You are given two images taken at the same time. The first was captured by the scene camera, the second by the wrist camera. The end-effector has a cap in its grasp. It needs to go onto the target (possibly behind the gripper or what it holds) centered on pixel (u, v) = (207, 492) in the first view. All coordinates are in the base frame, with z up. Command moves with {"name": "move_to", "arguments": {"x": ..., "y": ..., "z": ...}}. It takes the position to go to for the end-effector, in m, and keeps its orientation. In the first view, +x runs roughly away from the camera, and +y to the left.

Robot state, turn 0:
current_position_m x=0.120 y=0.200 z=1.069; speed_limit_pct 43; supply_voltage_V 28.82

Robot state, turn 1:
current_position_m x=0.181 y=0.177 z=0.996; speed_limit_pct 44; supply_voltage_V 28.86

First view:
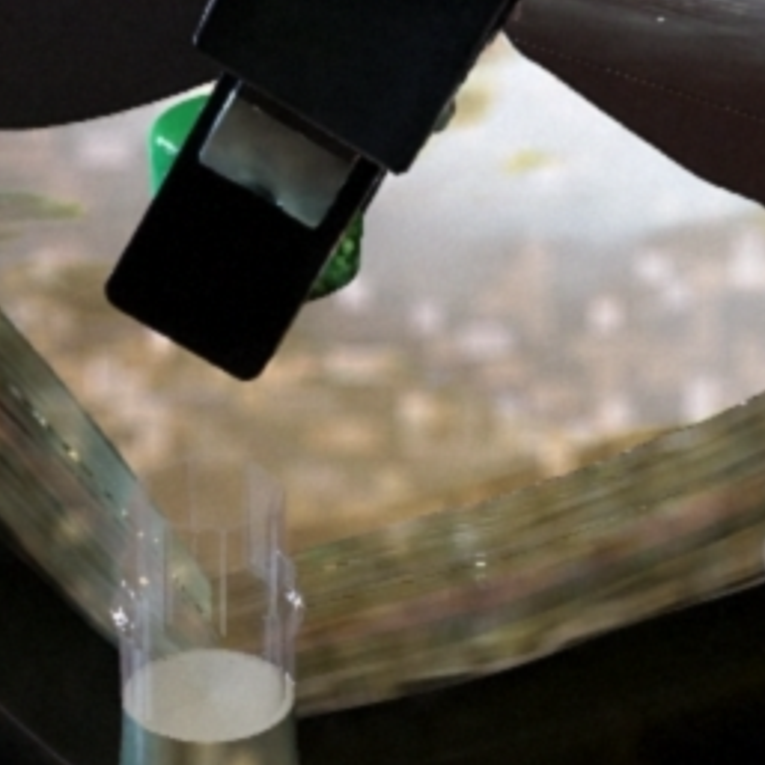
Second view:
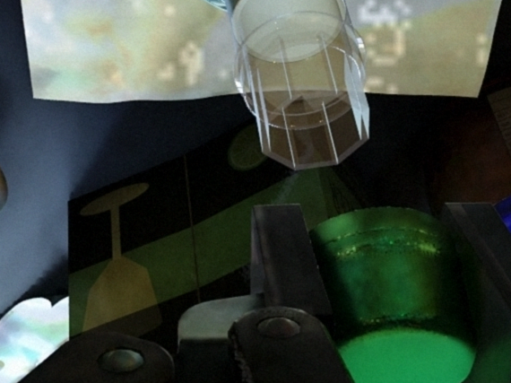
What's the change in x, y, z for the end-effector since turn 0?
x=0.061 y=-0.023 z=-0.073
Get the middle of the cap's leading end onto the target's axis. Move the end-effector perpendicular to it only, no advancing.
{"name": "move_to", "arguments": {"x": 0.185, "y": 0.184, "z": 0.996}}
